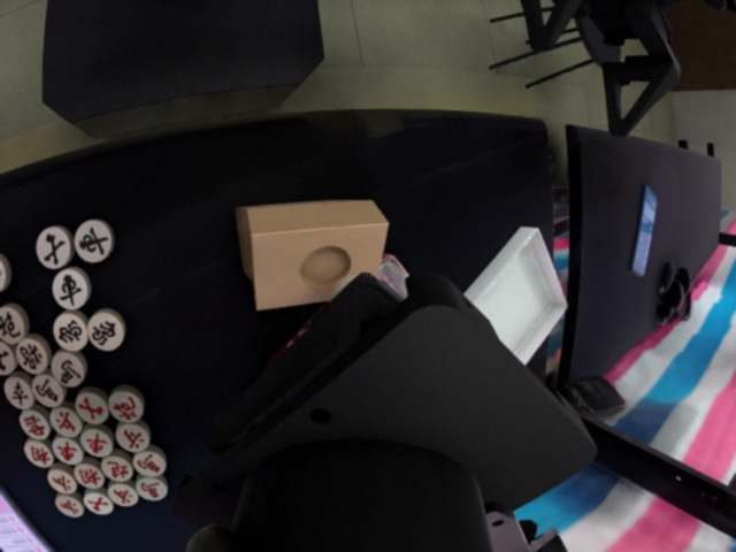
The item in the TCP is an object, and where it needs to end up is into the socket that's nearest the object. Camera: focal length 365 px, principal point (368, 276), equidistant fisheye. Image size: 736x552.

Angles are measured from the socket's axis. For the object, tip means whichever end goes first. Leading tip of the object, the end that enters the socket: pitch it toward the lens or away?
Toward the lens

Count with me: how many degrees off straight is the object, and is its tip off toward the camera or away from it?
10 degrees, away from the camera.

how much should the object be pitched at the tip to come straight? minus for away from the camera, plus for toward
+10°

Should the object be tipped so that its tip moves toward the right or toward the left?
Its tip should move toward the left.

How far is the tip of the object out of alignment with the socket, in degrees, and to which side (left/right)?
7 degrees, right

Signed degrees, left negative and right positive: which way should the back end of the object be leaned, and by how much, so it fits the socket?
+7°

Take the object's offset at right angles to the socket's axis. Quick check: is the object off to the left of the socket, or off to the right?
It's off to the right.

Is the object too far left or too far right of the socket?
right

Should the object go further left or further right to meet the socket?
left
